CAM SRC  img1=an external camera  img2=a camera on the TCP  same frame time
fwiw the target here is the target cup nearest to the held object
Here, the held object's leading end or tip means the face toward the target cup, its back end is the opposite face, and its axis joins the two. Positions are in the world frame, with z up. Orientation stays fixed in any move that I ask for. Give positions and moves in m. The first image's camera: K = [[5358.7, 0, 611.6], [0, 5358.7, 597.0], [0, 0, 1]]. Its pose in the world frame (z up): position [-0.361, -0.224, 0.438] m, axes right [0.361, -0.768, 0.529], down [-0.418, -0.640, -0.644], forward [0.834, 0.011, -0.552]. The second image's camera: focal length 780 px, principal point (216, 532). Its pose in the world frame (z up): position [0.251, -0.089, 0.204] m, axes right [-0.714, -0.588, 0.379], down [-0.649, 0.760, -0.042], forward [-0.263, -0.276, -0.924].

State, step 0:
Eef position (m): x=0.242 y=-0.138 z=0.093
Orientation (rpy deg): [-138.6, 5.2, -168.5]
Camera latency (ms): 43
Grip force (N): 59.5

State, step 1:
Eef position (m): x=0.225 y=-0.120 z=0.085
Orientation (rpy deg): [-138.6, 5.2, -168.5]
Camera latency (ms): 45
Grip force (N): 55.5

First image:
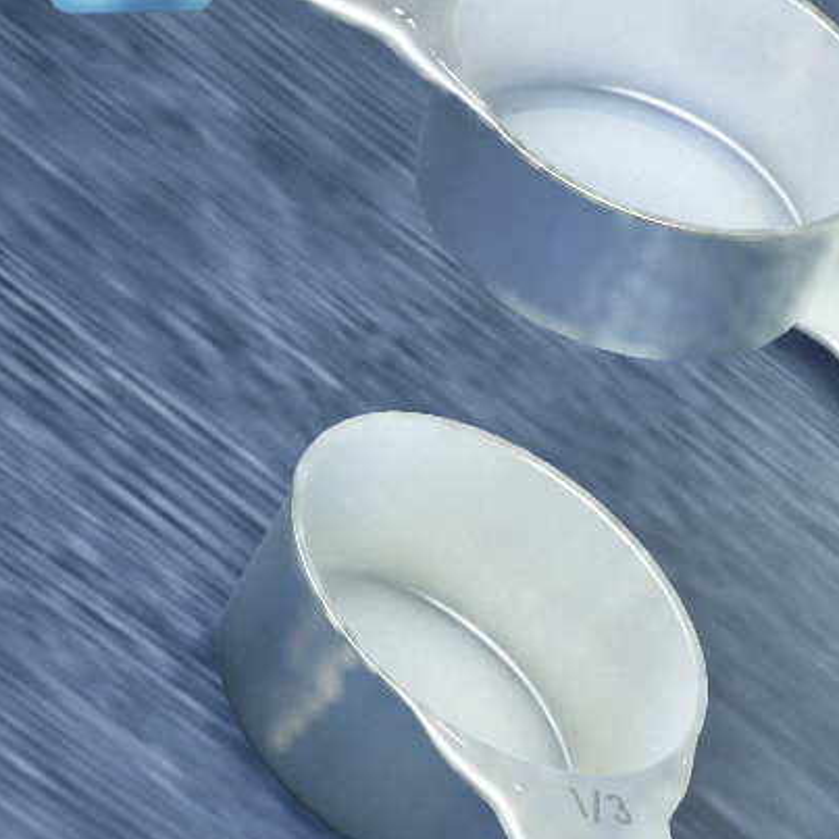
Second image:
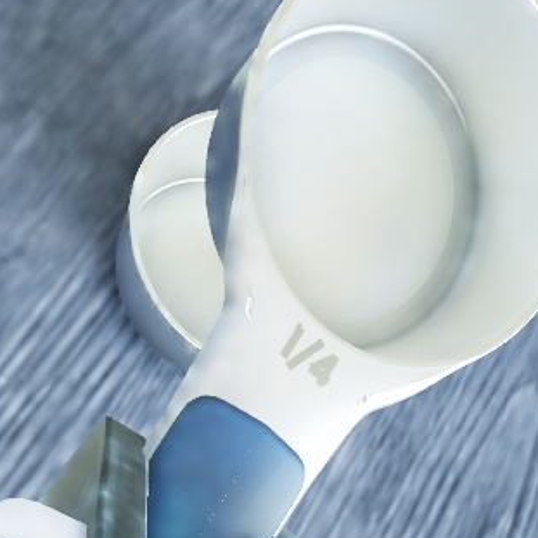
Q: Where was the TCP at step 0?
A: x=0.242 y=-0.138 z=0.093
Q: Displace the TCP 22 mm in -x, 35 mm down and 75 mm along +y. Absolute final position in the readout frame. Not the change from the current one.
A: x=0.203 y=-0.045 z=0.050
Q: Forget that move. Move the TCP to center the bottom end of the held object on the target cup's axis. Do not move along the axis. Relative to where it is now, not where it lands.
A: x=0.003 y=-0.019 z=0.000
